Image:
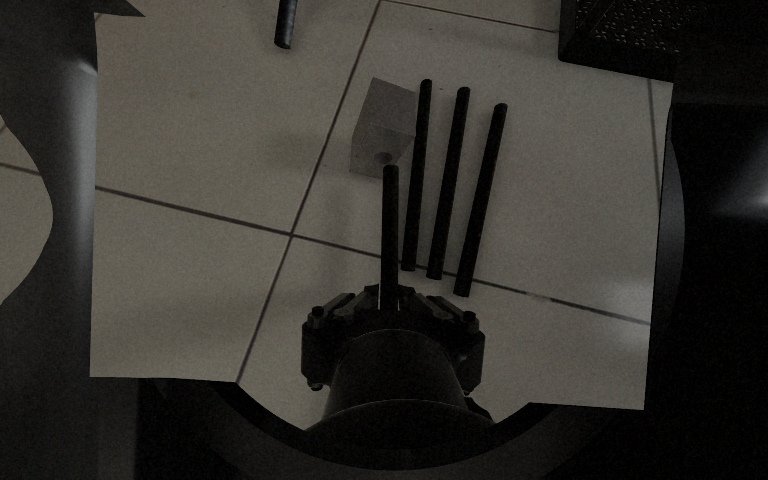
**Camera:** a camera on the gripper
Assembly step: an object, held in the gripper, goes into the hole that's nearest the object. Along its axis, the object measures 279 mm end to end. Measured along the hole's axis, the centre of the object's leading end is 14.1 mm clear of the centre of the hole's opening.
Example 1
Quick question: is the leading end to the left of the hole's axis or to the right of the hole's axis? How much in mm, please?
right, 9 mm
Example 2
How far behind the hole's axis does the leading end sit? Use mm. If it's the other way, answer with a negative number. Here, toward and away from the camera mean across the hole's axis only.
0
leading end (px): (391, 168)
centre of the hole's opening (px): (383, 158)
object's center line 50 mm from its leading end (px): (390, 209)
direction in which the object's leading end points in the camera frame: [0.02, -0.96, 0.27]
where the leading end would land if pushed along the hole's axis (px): (391, 158)
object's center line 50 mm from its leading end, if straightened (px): (390, 209)
